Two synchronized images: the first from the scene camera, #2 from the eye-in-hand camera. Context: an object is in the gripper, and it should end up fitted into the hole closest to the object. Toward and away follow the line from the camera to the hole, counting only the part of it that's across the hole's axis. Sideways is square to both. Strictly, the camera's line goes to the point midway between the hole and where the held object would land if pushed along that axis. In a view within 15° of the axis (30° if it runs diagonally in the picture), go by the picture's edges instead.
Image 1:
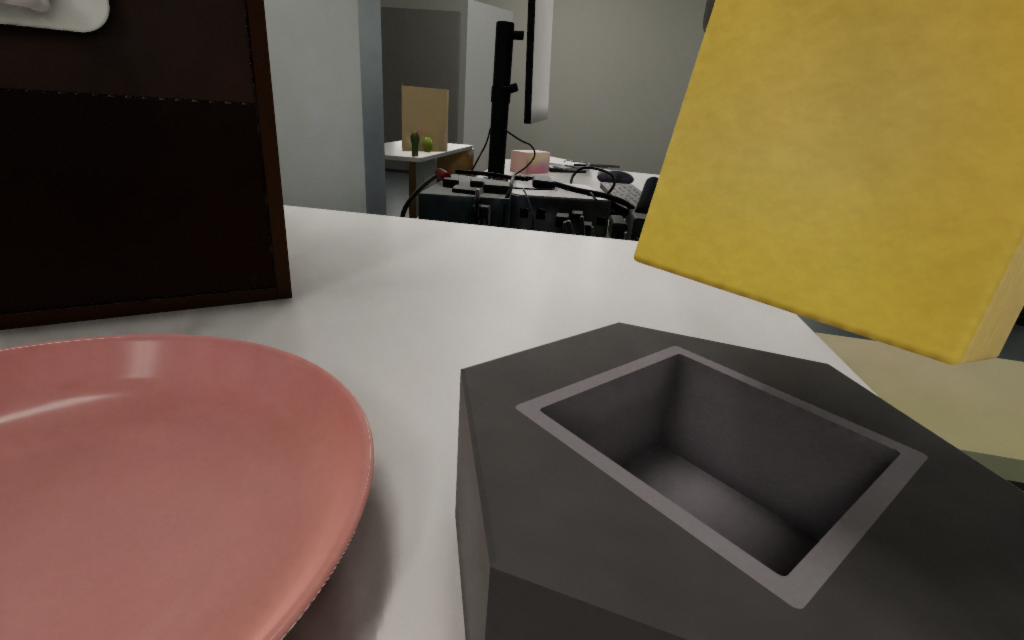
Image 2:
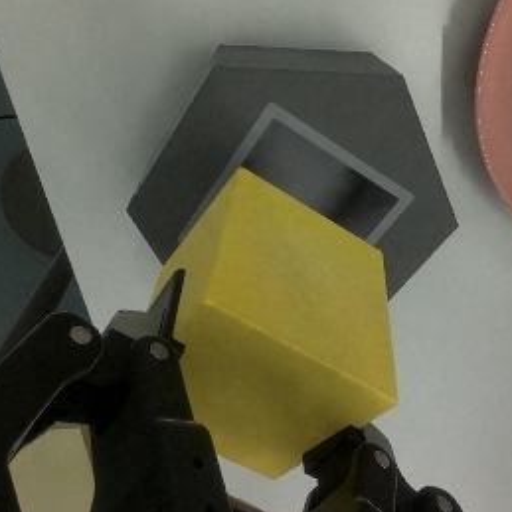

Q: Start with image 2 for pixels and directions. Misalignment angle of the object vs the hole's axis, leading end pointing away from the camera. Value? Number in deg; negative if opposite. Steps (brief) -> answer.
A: If it were straight, the object would be seen about 31° from end-on
It's seen about 42° from end-on
Its back end leans 42 - 31 = 11° further from the camera, so its leading end points nearer to the camera
Final answer: -11
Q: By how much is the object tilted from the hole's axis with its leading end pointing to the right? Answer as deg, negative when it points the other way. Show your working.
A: Leading end at [266, 260]
50 mm back along its center line: [250, 372]
If it were straight, that would be at [274, 349]
The difference has a component of 27.9 px to the left
At about 3.42 px/mm, that's 27.9 / 3.42 = 8.2 mm
Its back end leans asin(8.2 / 50) = 9° that way, so its leading end points to the right
Final answer: 9
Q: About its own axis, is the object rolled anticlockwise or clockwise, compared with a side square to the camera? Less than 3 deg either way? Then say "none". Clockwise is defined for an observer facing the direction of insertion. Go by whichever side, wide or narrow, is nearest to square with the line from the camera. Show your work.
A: Across its leading end, its midline runs from [197, 220] to [331, 296]
Square to the camera, that would run from [187, 248] to [347, 272]
So it's rolled about 27° clockwise
Final answer: clockwise
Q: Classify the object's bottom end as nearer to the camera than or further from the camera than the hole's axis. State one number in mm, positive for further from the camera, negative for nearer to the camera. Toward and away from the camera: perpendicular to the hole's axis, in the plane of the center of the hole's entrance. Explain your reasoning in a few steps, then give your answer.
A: Image 2: leading end at [266, 260], hole at [293, 218]
Image 1: leading end at [812, 309], hole at [715, 430]
Let g be the gap along the axis, d the offset away from image 2's camera, and s the offset to the right in image 2
s ≈ -12.8 mm
In image 2 it looks 13.1 mm out along the axis: 0.45 g + 0.89 d + 0.06 s = 13.1
In image 1 it looks 31.9 mm out along the axis: 0.87 g + 0.48 d - 0.16 s = 31.9
Solving: g = 35.7 mm, d = -2.5 mm
Final answer: -2.5
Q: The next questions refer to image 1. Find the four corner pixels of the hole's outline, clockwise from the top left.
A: [537, 409], [679, 353], [901, 452], [784, 578]
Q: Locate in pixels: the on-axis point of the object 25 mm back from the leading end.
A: [858, 198]
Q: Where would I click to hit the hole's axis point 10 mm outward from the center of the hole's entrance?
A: [724, 396]
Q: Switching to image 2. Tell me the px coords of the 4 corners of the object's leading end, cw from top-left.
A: [240, 164], [383, 251], [287, 335], [161, 268]
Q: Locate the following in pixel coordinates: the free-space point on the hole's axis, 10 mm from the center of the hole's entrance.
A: [295, 229]
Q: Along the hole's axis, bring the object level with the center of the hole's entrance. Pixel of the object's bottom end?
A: [263, 217]
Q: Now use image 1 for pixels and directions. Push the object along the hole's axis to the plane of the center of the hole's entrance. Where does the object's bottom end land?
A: [770, 444]
